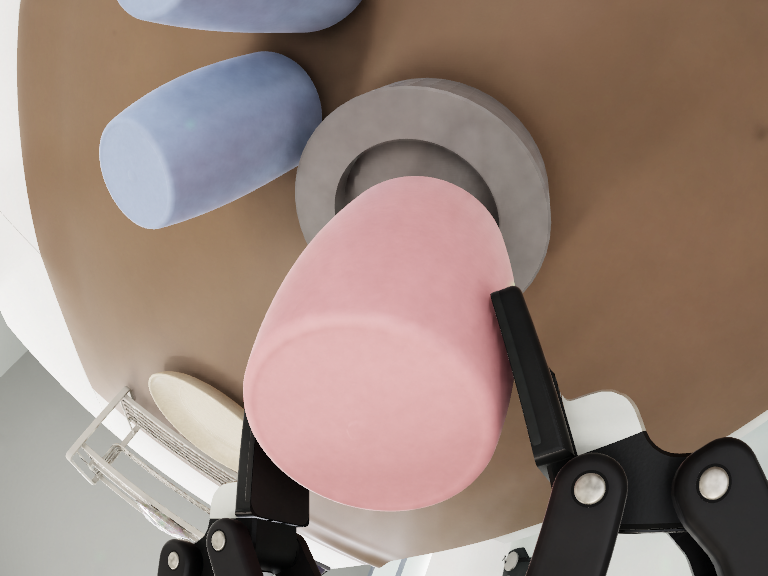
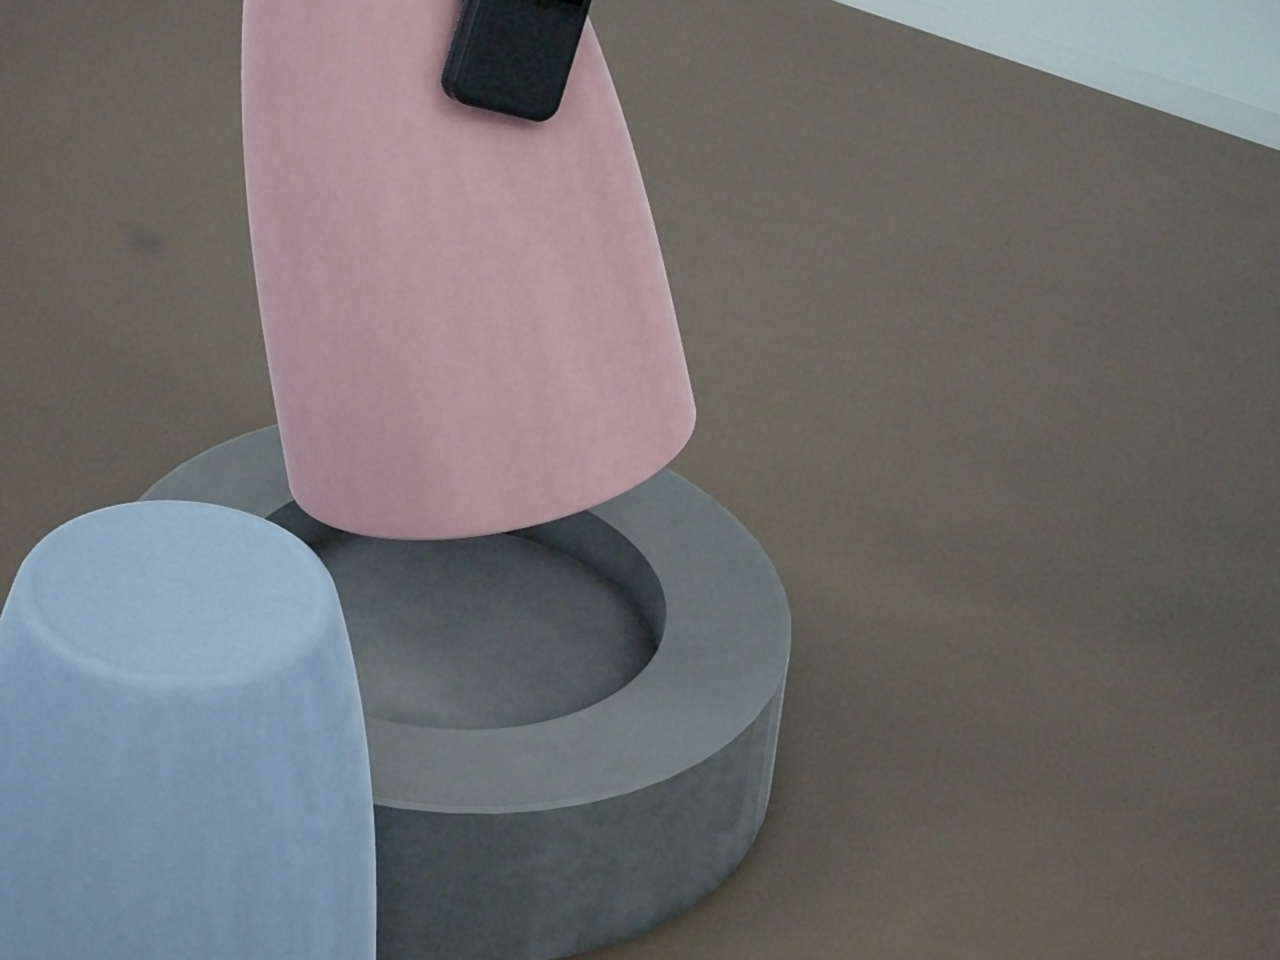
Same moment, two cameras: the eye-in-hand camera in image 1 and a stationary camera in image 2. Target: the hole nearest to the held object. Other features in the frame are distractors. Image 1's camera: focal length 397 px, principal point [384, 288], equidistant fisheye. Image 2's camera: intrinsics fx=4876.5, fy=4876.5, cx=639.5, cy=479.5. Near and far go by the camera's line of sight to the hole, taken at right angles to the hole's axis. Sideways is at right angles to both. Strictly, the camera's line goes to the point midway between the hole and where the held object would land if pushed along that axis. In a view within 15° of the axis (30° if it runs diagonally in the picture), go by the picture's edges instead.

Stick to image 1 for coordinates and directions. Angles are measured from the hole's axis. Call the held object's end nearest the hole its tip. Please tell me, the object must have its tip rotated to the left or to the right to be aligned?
To the right.
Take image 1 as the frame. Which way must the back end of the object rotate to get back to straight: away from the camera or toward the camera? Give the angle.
Away from the camera, 18°
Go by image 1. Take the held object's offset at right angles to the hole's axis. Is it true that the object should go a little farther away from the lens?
No
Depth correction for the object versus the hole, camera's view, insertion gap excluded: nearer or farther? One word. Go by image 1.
nearer
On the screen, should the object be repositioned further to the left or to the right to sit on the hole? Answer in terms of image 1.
It should be repositioned further to the left.
